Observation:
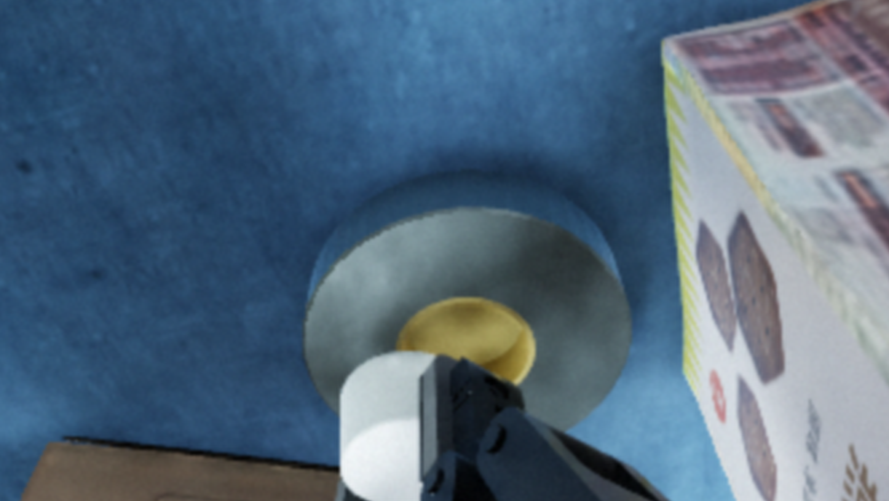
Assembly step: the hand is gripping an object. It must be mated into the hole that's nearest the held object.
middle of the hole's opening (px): [465, 353]
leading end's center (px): [401, 394]
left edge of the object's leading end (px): [340, 400]
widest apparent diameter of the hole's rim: 128 px
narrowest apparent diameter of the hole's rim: 97 px
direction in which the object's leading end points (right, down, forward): [-0.11, -0.71, 0.69]
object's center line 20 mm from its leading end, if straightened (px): [399, 453]
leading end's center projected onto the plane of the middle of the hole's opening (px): [403, 355]
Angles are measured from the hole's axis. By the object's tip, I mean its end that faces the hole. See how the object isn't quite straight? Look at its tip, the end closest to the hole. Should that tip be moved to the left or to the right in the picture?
Right
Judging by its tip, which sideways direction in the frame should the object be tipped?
Right
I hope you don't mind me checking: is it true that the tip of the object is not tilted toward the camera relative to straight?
No
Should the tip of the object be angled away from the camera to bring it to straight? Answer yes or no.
yes
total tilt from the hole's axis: 8 degrees
